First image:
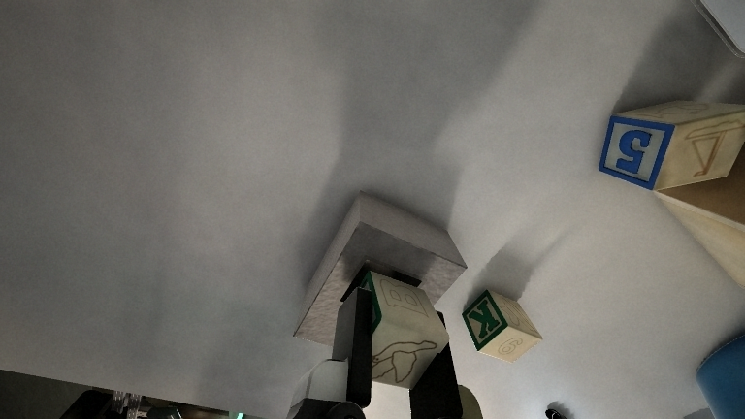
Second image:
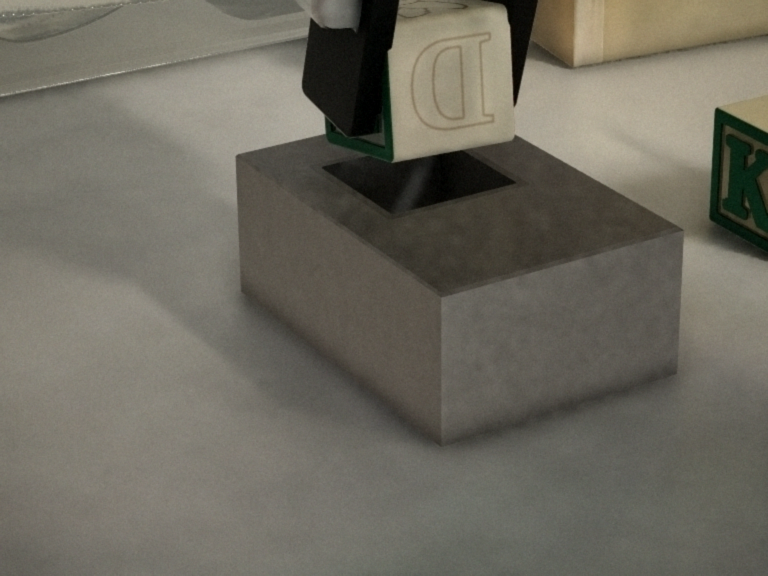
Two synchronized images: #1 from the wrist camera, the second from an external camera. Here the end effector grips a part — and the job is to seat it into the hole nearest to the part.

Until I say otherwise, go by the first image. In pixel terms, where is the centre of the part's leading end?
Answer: (382, 303)
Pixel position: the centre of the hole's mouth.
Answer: (380, 291)
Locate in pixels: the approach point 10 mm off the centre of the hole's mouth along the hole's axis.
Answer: (381, 307)
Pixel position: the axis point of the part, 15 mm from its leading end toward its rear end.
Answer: (389, 327)
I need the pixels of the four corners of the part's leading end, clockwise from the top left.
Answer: (369, 268), (423, 288), (394, 333), (340, 317)
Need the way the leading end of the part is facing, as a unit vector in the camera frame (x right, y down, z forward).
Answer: [-0.16, -0.34, 0.93]
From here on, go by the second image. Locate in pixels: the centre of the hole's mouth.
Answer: (418, 175)
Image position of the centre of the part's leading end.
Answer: (419, 142)
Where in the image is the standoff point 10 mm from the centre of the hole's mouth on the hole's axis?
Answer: (417, 132)
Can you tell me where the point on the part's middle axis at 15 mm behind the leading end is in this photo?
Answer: (415, 74)
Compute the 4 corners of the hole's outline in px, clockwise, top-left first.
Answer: (320, 167), (441, 137), (517, 182), (392, 214)
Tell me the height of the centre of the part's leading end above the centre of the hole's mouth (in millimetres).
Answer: 7.4
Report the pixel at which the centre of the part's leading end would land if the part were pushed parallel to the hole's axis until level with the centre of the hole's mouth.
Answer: (419, 173)
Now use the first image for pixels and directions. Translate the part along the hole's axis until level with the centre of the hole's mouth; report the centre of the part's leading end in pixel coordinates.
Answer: (381, 291)
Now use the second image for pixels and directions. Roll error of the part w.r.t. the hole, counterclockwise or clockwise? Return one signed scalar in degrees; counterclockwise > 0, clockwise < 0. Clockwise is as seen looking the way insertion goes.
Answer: -0.8
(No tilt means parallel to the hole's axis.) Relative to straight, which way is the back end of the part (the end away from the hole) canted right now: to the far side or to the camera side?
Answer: Far side
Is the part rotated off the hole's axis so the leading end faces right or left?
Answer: right
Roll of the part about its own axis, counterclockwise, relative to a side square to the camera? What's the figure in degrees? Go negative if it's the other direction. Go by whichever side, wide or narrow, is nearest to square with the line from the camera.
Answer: 30.2
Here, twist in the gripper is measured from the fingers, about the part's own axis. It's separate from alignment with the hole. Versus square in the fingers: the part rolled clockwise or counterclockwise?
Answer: clockwise
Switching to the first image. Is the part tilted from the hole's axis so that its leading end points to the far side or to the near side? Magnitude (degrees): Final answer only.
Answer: 7.0° to the far side
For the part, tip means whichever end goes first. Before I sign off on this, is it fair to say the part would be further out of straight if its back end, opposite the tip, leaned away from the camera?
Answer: No
